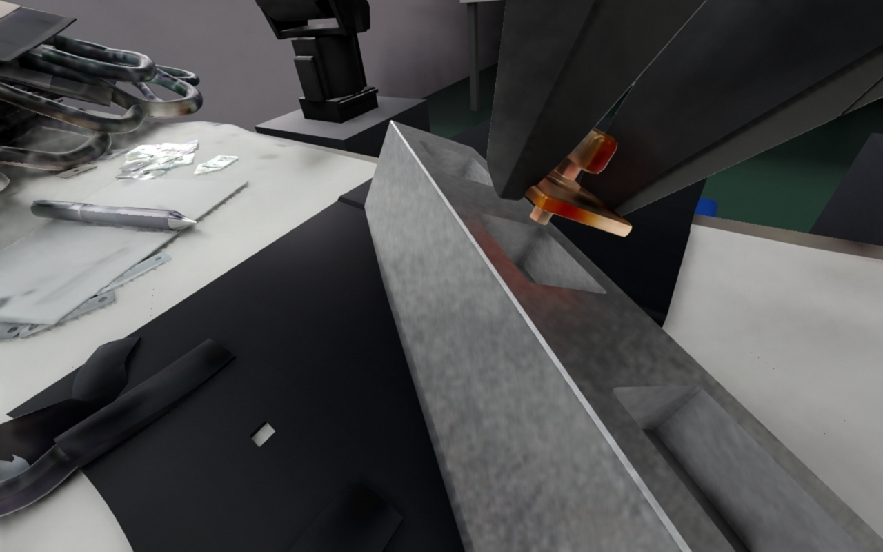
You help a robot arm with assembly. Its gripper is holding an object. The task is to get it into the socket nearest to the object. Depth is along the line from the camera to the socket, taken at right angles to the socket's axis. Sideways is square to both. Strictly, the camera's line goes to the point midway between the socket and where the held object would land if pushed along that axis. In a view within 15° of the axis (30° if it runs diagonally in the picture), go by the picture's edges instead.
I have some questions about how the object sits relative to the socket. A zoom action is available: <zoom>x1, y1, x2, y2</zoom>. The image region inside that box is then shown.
<zoom>390, 110, 640, 360</zoom>
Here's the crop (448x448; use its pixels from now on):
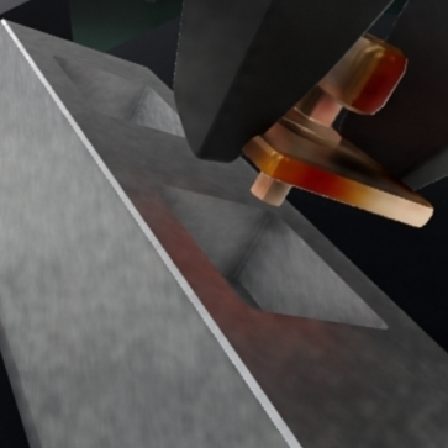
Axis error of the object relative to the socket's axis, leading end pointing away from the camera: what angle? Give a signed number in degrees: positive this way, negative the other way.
-0.8
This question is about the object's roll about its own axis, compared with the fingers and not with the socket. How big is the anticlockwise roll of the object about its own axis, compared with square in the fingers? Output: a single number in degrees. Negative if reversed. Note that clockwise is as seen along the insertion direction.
-5.7
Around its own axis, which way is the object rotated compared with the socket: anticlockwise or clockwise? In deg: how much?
6.7° clockwise
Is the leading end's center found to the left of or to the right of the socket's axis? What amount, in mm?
3 mm left
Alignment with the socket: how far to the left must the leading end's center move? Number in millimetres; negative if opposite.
-3
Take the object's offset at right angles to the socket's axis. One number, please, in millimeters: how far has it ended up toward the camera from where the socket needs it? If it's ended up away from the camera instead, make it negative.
+2 mm
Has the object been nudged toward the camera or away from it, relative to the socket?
Toward it
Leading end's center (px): [265, 197]
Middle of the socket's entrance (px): [263, 251]
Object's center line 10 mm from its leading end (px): [313, 115]
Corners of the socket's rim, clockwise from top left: [148, 181], [274, 211], [392, 330], [247, 308]
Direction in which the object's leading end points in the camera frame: [-0.38, 0.79, 0.48]
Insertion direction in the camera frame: [-0.37, 0.79, 0.49]
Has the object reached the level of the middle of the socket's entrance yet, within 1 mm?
No
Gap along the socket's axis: 6 mm
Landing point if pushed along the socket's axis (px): [238, 243]
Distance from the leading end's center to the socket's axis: 3 mm
